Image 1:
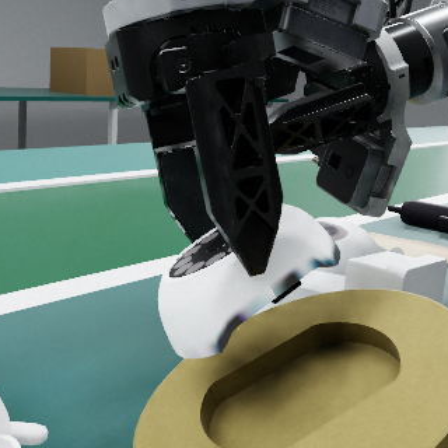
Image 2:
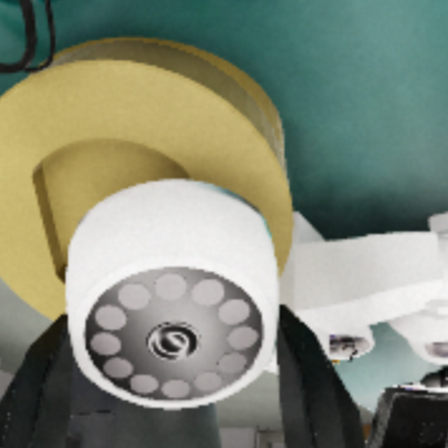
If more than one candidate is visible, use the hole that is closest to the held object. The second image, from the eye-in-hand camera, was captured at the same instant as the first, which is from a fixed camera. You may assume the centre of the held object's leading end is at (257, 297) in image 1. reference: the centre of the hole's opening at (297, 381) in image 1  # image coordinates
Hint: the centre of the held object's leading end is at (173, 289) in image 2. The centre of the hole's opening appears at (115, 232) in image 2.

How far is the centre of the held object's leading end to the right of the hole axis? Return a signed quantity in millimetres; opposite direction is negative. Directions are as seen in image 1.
-3.4
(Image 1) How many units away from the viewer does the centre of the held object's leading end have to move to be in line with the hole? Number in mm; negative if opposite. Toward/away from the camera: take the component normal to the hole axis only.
-27.6
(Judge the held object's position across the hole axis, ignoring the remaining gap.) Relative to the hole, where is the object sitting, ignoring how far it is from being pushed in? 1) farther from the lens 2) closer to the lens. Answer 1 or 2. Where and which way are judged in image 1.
1
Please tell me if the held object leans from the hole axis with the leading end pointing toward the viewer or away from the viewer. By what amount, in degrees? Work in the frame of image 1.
Toward, 6.3°
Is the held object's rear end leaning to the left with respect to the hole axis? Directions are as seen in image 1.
Yes
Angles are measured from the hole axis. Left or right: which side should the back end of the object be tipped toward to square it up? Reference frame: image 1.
Right
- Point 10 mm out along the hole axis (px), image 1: (289, 360)
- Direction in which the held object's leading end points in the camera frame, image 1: [0.51, 0.85, 0.12]
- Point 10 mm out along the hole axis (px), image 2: (108, 247)
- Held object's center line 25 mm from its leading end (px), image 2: (173, 334)
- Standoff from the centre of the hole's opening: 27.1 mm
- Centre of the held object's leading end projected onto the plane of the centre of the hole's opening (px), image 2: (183, 244)
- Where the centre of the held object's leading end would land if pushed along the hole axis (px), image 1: (277, 351)
